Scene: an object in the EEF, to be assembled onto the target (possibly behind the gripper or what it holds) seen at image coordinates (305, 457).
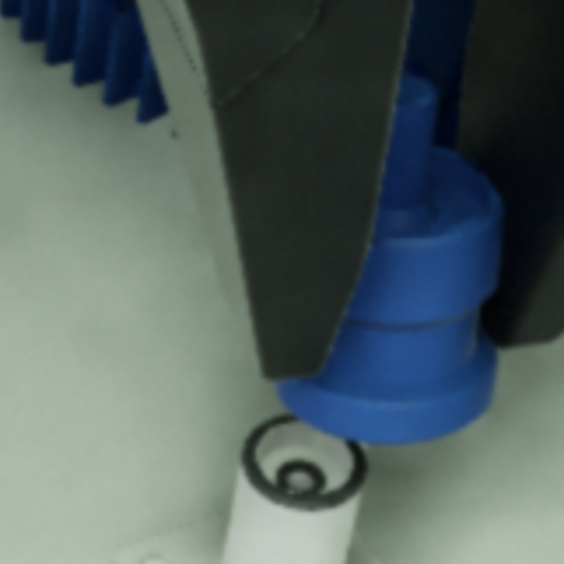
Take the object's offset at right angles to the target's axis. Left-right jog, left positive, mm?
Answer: 4.1 mm

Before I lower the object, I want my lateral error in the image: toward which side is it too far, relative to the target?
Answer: The right.

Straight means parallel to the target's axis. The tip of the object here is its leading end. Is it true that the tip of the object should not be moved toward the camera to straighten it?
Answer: Yes

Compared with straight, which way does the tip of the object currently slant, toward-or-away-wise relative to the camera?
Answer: Toward the camera

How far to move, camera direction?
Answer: 4.3 mm toward the camera.

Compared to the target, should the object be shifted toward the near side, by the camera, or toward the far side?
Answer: Toward the near side, 4.3 mm.

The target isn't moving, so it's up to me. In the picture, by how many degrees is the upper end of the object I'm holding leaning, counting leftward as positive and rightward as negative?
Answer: 7°

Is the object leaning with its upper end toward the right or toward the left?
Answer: Its upper end is leaning toward the left.
